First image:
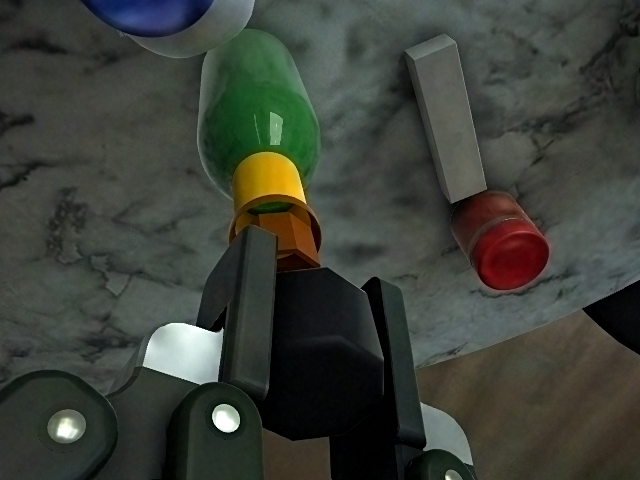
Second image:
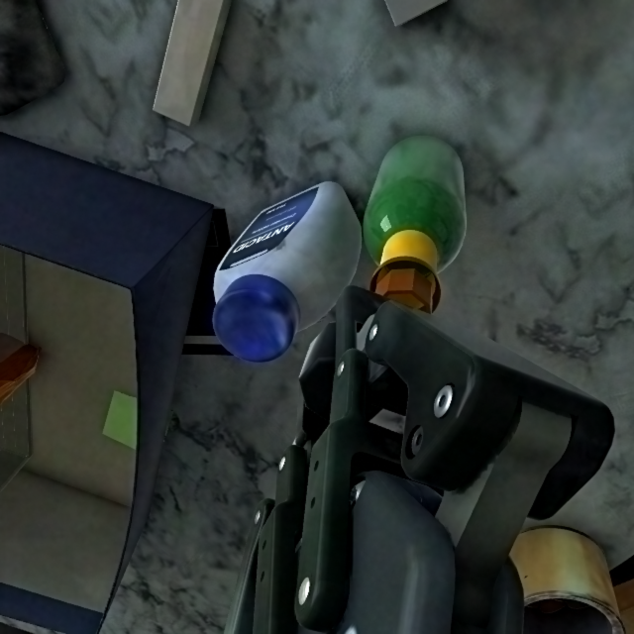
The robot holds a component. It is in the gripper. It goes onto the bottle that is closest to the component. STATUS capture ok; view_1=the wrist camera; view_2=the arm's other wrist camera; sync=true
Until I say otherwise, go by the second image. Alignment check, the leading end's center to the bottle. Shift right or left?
right

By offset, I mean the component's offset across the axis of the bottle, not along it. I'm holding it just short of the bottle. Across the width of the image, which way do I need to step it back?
To the right.

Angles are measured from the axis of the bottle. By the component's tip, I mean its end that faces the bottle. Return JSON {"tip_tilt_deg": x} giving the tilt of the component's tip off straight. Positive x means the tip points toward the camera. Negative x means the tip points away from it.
{"tip_tilt_deg": 3.6}

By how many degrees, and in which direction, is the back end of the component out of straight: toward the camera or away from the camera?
3.6°, away from the camera
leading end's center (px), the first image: (305, 314)
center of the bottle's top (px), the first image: (282, 281)
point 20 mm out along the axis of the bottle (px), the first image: (290, 335)
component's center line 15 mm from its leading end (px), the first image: (311, 369)
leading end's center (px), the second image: (352, 351)
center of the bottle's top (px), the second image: (401, 316)
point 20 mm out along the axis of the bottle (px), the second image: (397, 345)
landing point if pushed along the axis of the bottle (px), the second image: (363, 310)
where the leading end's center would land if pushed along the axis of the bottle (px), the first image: (290, 238)

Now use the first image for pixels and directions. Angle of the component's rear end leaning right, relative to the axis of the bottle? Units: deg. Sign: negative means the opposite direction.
-3.5

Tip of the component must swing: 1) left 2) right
1
